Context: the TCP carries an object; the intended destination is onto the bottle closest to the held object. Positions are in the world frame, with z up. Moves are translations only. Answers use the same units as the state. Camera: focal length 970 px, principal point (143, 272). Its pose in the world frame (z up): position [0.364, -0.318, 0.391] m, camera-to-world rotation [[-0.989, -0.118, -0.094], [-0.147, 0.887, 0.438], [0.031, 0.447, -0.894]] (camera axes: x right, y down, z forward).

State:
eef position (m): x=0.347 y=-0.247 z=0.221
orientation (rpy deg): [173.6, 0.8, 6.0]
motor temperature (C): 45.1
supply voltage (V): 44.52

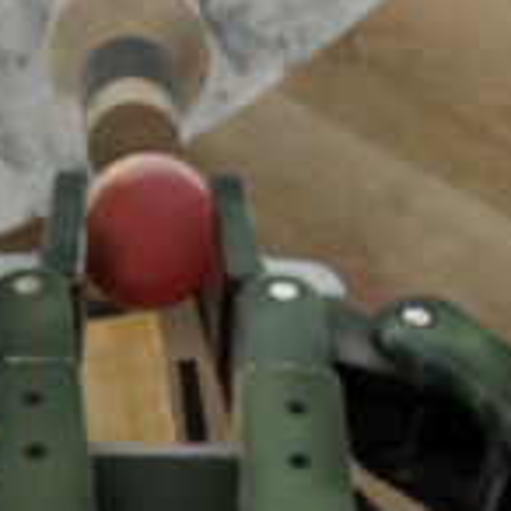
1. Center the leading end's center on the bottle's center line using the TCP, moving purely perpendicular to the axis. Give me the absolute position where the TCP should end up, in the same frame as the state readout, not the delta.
x=0.349 y=-0.249 z=0.221
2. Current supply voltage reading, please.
44.52 V
